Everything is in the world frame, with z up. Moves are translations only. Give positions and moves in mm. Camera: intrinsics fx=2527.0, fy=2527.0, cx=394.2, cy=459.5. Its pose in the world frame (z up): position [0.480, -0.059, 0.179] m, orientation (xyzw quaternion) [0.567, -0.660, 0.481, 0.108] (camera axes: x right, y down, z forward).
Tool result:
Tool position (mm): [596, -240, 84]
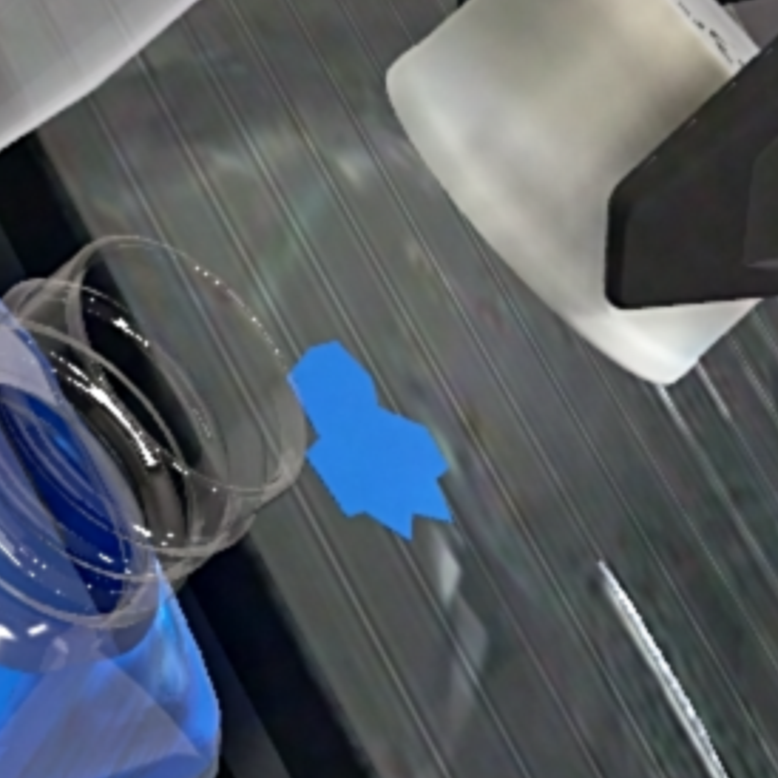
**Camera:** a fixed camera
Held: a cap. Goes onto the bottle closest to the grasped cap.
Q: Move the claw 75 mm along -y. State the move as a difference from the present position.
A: [0, -75, 0]
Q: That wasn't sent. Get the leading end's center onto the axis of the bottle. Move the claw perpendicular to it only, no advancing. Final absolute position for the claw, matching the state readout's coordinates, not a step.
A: [609, -241, 84]
